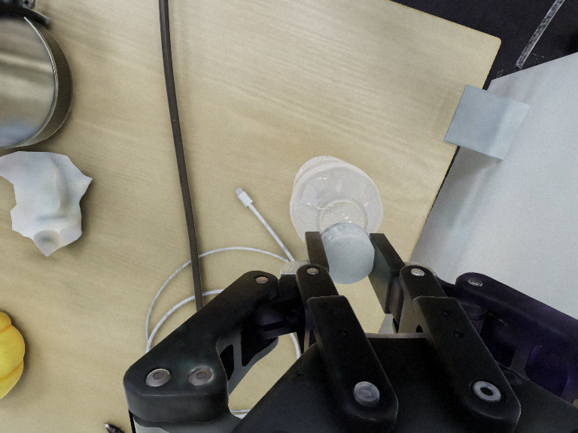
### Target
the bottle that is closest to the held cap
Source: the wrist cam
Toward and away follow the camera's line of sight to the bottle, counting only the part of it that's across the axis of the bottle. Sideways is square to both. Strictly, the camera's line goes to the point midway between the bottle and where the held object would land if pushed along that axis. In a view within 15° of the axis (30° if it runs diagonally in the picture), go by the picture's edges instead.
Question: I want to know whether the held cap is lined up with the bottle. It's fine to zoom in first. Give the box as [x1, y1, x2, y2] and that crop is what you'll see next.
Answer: [280, 170, 410, 300]
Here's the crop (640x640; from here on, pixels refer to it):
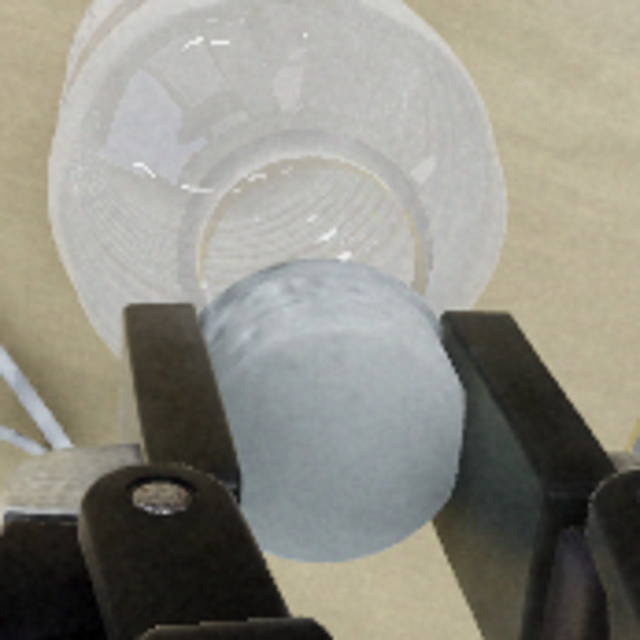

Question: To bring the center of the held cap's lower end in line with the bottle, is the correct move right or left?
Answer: right

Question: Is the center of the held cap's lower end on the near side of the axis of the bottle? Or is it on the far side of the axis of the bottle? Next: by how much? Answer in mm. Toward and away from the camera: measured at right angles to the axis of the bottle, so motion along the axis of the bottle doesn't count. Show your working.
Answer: Leading end at (310, 389), bottle at (306, 262)
Gap along the axis ≈ 31.4 mm
Pushed straight on, it lands at (279, 308)
Its miss has a component of 32.5 px to the far side
Scale that way ≈ 8.17 px/mm
Offset = 32.5 / 8.17 = 4.0 mm
Answer: 4.0 mm to the far side

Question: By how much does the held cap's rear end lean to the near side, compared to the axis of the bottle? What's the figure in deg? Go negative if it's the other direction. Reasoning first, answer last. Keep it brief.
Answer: Leading end at (310, 389)
10 mm back along its center line: (328, 436)
If it were straight, that would be at (323, 421)
The difference has a component of 16.6 px to the far side
At about 10.04 px/mm, that's 16.6 / 10.04 = 1.7 mm
Its rear end leans asin(1.7 / 10) = 10° that way, so its leading end points to the near side
Answer: -10

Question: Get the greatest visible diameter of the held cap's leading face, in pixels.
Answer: 288

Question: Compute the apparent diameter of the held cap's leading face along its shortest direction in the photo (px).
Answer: 253

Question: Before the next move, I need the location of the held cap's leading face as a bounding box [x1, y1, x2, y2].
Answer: [168, 257, 453, 513]

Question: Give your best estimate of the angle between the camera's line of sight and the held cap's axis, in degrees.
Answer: 28
